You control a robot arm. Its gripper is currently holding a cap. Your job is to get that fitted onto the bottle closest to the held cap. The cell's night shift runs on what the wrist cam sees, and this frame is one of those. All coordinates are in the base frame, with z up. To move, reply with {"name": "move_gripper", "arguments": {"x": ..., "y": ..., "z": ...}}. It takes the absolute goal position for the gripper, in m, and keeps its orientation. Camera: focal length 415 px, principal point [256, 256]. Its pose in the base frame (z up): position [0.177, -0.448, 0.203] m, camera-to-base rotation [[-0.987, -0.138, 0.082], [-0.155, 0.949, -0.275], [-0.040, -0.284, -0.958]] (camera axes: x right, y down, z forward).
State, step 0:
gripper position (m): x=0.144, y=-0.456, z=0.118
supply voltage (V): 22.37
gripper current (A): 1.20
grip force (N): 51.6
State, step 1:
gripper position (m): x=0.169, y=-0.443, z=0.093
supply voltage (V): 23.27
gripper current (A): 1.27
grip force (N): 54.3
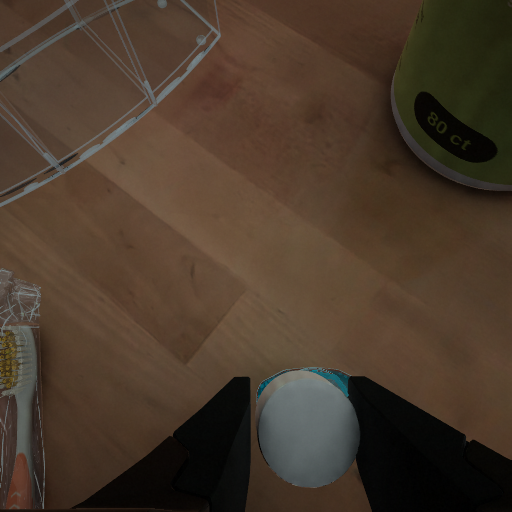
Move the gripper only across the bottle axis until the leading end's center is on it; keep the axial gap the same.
{"name": "move_gripper", "arguments": {"x": 0.164, "y": -0.447, "z": 0.093}}

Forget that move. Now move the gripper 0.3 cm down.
{"name": "move_gripper", "arguments": {"x": 0.169, "y": -0.443, "z": 0.090}}

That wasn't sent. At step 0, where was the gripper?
x=0.144, y=-0.456, z=0.118
